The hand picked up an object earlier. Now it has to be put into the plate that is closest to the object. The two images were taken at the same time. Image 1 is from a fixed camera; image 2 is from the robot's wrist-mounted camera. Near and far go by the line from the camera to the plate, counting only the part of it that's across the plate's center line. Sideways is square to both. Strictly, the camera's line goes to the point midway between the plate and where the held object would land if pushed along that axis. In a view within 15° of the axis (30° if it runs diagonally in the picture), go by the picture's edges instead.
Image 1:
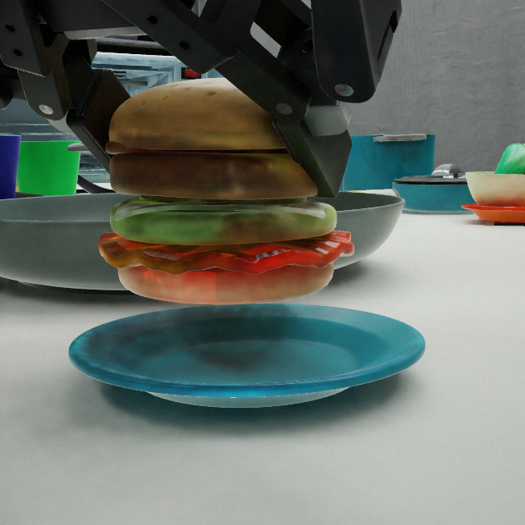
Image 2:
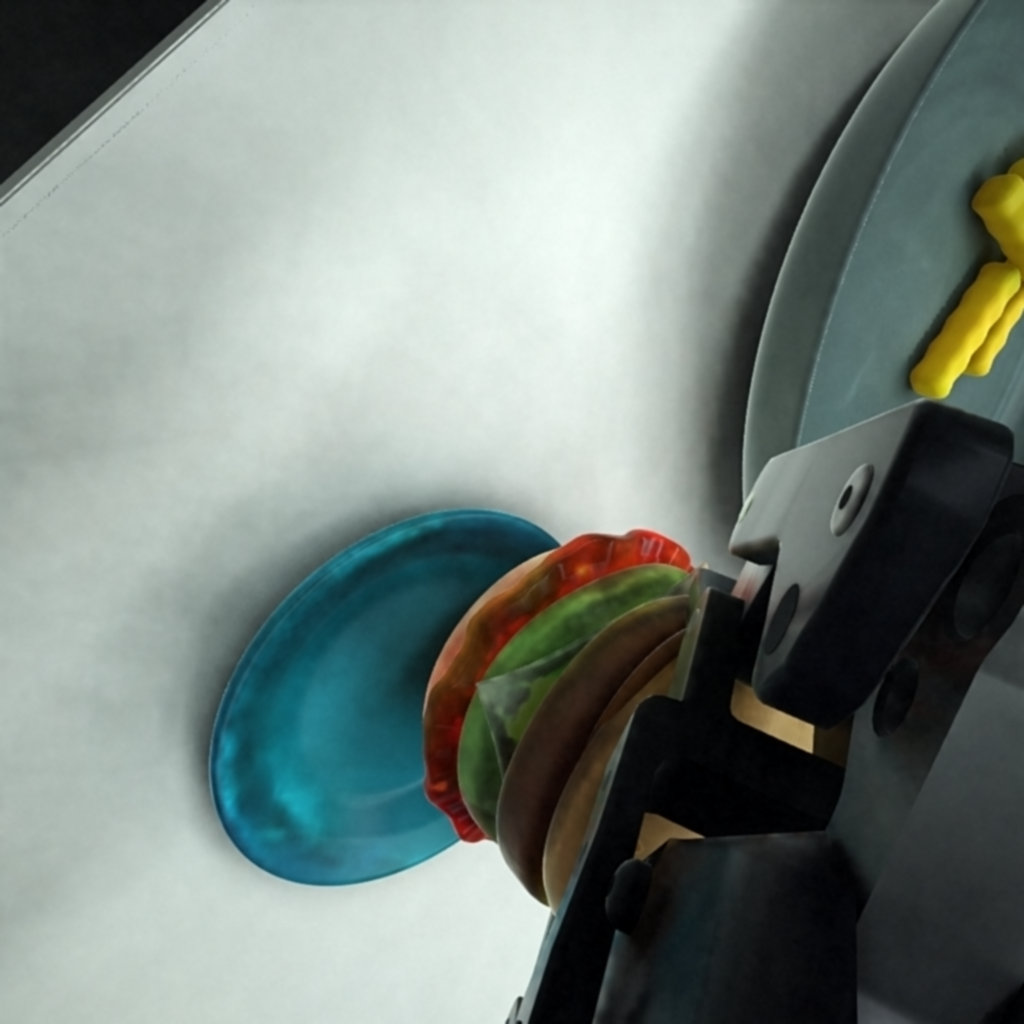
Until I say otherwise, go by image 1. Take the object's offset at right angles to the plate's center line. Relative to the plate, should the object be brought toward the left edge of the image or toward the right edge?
It should be brought toward the right edge.

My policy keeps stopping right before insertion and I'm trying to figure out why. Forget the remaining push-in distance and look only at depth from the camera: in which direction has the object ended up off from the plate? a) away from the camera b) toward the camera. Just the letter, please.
a

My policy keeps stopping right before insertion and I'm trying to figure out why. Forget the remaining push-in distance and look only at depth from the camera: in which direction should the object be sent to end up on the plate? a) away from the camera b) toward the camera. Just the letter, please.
b

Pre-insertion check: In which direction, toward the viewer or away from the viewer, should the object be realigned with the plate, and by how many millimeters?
Toward the viewer, 24.1 mm
